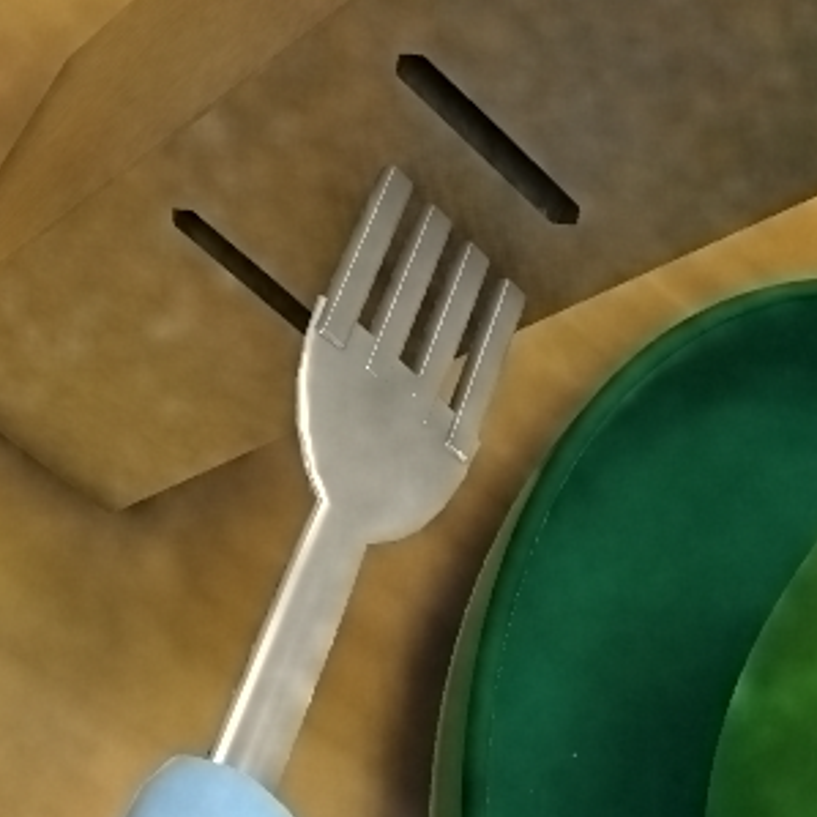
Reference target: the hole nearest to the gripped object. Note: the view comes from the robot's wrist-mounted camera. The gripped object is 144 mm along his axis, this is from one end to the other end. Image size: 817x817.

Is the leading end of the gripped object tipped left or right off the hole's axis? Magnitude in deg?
Left, 2 degrees

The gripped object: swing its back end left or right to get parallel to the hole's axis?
Left

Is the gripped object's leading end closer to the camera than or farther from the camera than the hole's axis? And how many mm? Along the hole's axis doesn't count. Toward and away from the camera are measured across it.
Farther, 9.9 mm

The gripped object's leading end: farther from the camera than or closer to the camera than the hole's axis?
Farther

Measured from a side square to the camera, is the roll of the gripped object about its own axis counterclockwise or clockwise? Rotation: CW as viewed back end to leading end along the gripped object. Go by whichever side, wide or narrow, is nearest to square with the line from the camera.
Clockwise

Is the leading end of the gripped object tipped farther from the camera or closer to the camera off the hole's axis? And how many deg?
Farther, 5 degrees

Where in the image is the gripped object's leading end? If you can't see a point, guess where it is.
(456, 232)

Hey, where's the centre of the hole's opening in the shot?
(489, 141)

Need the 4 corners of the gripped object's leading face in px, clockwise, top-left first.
(379, 166), (392, 158), (530, 294), (516, 301)

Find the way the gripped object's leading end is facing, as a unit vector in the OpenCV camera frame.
[0.32, -0.79, 0.52]

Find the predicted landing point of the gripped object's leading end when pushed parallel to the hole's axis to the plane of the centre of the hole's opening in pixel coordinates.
(461, 219)

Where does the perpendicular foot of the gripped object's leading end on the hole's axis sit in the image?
(484, 154)

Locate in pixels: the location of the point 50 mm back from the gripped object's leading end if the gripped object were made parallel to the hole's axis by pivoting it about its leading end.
(231, 730)
